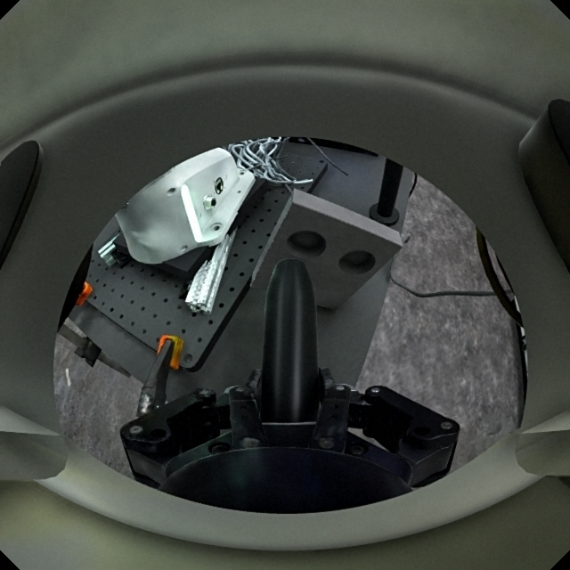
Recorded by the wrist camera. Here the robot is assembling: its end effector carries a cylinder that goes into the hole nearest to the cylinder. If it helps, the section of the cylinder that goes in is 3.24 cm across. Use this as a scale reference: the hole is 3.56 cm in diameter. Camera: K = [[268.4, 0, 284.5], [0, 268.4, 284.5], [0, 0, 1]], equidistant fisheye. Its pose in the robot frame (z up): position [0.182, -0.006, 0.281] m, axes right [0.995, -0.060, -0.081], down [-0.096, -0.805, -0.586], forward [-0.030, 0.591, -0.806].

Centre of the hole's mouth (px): (306, 245)
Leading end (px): (290, 266)
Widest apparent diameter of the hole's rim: 40 px
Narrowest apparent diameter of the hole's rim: 28 px
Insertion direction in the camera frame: [0.08, -0.81, 0.58]
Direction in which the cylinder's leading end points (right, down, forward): [0.01, -0.87, 0.49]
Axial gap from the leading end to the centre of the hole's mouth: 25.3 mm
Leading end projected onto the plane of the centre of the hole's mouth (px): (292, 244)
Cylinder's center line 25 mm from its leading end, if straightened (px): (288, 291)
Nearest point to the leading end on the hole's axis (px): (305, 267)

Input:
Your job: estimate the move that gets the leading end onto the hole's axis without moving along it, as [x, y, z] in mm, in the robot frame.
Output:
[11.7, -1.6, -1.5]

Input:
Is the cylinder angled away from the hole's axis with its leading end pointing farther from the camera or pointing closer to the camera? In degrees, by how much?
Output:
6 degrees closer

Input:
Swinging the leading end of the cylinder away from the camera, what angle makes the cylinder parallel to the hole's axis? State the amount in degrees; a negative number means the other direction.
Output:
6

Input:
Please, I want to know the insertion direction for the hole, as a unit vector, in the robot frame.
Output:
[0.14, 0.99, 0.00]

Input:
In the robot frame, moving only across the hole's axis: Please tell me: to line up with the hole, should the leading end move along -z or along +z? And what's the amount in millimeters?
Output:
1.5 mm -z
